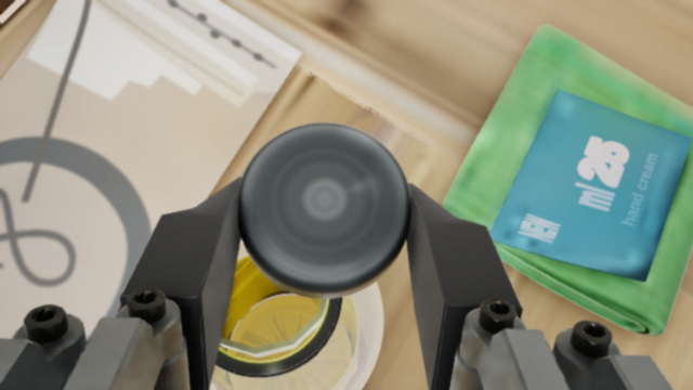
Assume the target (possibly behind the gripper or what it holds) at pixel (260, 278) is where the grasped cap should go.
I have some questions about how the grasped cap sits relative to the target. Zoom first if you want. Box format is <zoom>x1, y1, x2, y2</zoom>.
<zoom>130, 10, 510, 390</zoom>
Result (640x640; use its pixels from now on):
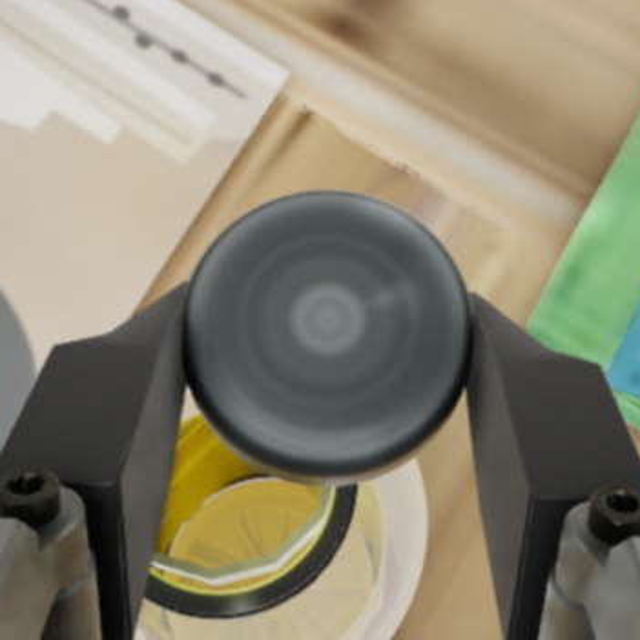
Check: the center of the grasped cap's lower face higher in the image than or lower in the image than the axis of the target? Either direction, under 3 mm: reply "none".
higher
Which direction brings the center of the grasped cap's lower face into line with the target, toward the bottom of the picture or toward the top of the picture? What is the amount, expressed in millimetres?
down, 15 mm
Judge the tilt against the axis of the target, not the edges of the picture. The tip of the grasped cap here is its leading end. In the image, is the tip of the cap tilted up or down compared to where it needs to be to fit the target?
up
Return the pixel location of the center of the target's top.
(219, 452)
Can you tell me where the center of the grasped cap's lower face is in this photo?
(327, 345)
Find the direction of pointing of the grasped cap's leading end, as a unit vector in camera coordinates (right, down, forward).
[-0.05, 0.29, 0.96]
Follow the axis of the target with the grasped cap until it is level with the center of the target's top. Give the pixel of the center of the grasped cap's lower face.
(326, 356)
